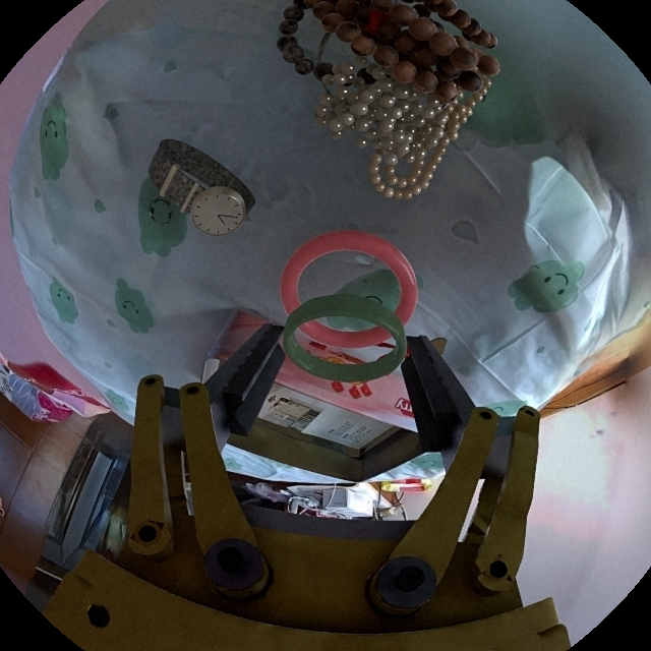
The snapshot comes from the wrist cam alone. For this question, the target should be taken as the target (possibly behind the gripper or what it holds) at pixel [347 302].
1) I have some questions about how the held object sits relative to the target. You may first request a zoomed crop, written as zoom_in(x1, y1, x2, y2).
zoom_in(230, 190, 490, 450)
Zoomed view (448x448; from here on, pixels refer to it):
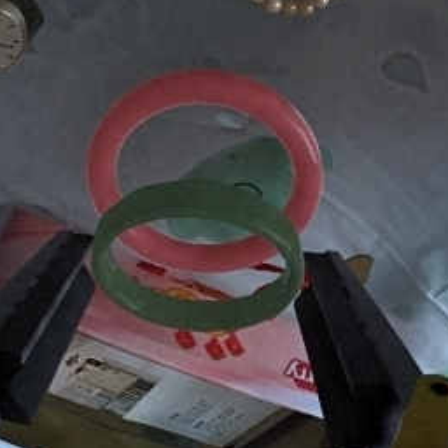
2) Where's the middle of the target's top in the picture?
(203, 193)
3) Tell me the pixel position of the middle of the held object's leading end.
(198, 251)
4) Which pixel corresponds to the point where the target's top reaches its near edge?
(211, 83)
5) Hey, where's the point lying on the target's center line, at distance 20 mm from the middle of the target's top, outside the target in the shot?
(199, 230)
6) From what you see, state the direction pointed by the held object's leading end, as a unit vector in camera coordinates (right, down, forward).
[0.13, -0.77, 0.63]
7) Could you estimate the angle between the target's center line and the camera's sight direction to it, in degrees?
36°
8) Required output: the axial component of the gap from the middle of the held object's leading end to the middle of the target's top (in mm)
18.4 mm
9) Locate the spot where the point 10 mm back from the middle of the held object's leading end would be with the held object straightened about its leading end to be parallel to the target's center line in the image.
(196, 272)
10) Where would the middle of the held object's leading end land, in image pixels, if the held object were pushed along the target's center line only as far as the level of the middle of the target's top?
(201, 216)
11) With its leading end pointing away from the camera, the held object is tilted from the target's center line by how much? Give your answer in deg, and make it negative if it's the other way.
-10
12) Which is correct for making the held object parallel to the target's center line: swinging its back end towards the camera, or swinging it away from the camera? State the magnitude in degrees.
Towards, 10°
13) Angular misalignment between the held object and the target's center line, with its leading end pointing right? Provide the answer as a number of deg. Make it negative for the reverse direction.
1
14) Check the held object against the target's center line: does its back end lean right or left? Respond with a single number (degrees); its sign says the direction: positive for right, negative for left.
-1
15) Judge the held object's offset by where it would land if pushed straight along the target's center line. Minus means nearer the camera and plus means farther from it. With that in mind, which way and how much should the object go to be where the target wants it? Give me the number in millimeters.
-10.5 mm
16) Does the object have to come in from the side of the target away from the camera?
Yes
